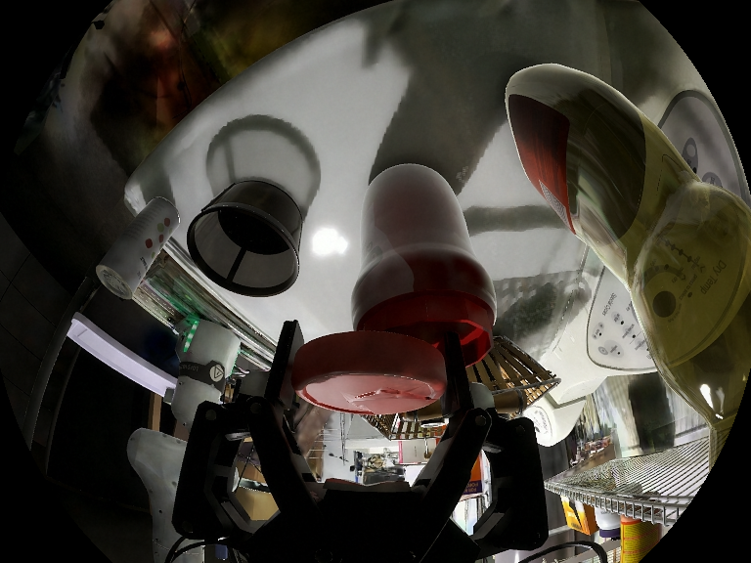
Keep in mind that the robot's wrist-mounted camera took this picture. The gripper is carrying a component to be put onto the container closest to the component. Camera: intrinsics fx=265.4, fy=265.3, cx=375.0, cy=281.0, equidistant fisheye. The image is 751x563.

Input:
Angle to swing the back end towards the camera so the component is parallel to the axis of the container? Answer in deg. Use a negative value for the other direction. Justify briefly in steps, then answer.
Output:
Leading end at [369, 368]
10 mm back along its center line: [368, 390]
If it were straight, that would be at [368, 390]
The difference has a component of 0.2 px nearer to the camera
At about 0.75 px/mm, that's 0.2 / 0.75 = 0.3 mm
Its back end leans asin(0.3 / 10) = 2° that way, so its leading end points further from the camera
=> -2
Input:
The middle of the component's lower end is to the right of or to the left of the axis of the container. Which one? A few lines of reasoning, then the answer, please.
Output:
Leading end at [369, 368], container at [428, 355]
Gap along the axis ≈ 4.0 mm
Pushed straight on, it lands at [369, 360]
Its miss has a component of 59.5 px to the left
Scale that way ≈ 2.29 px/mm
Offset = 59.5 / 2.29 = 26.0 mm
=> left
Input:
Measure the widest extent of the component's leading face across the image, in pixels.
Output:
149 px
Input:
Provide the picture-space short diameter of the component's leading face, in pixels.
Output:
62 px
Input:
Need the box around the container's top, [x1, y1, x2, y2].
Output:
[361, 318, 494, 378]
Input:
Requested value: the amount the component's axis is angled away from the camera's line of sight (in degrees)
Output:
67 degrees
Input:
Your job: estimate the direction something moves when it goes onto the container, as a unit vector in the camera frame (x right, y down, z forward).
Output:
[0.01, -0.75, 0.66]
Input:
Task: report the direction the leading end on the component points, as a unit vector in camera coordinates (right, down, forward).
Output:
[0.01, -0.74, 0.67]
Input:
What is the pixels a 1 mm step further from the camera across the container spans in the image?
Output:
1.0
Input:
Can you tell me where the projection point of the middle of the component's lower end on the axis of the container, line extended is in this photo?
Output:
[429, 363]
